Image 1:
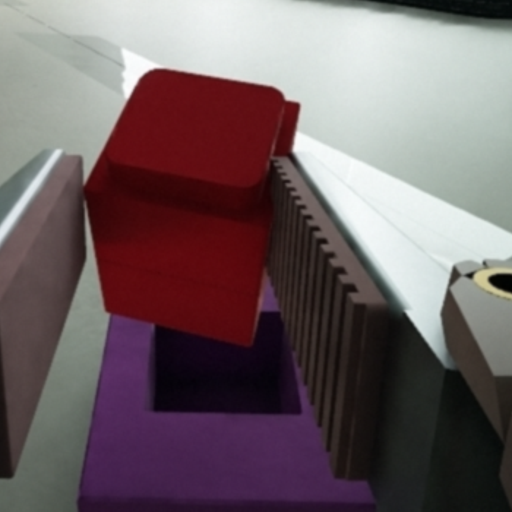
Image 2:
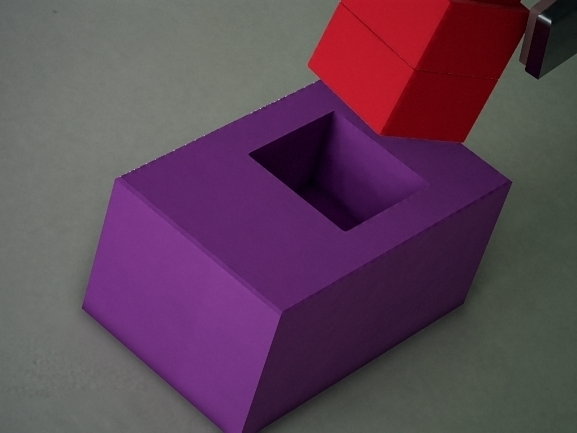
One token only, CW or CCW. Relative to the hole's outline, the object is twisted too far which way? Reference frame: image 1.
CW
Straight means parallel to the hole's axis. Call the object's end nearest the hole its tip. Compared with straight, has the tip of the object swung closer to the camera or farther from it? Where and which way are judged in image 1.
farther
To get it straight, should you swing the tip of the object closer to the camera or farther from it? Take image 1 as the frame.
closer
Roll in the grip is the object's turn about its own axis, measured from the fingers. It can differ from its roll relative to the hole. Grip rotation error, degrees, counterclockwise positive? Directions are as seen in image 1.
-16°
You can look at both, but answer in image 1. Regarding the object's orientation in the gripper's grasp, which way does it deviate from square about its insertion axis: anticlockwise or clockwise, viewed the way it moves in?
Clockwise
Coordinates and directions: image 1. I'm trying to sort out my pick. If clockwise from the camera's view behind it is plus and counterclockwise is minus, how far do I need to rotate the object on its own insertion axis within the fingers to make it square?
-16°
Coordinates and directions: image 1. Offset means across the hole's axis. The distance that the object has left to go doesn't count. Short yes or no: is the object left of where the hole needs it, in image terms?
Yes
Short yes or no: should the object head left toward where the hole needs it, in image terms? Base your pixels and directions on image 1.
No
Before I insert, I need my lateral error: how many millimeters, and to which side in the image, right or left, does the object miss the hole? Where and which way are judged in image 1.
6.4 mm, left
